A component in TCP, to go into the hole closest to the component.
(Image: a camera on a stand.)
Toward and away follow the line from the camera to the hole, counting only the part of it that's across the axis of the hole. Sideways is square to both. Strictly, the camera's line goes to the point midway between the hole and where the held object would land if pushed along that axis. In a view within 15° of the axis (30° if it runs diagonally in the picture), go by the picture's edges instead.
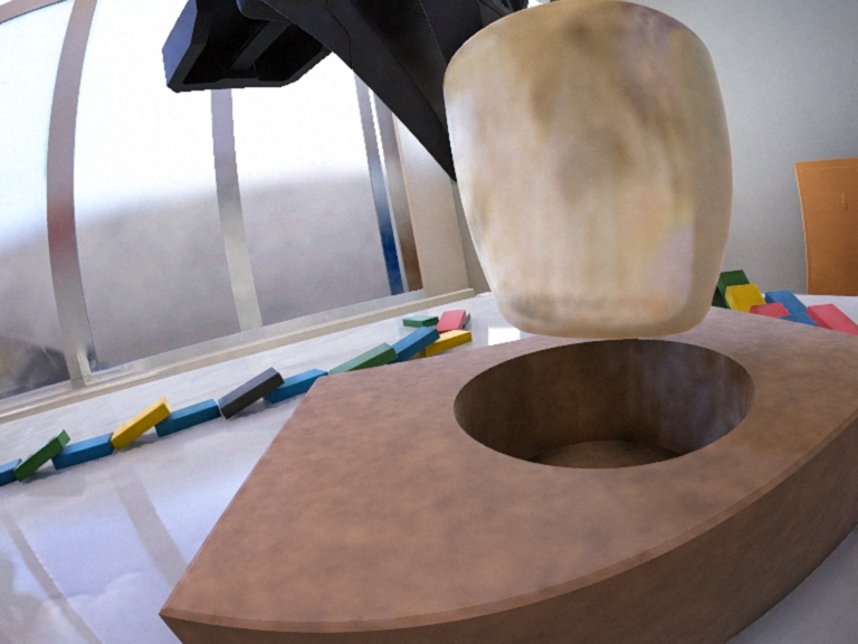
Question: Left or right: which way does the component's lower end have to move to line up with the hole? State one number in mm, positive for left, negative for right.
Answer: 1
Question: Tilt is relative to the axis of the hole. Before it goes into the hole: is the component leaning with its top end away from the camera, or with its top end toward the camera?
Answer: away
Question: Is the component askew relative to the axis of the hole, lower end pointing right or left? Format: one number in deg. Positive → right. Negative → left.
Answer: -5
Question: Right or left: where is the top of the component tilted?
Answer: right
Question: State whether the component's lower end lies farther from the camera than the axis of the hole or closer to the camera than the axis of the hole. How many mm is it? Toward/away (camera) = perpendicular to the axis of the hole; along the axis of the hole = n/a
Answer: 3 mm farther
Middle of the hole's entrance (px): (603, 381)
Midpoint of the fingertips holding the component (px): (485, 177)
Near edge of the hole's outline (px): (602, 468)
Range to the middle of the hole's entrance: 7.4 cm
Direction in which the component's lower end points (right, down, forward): [0.04, 1.00, 0.08]
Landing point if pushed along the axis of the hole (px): (606, 375)
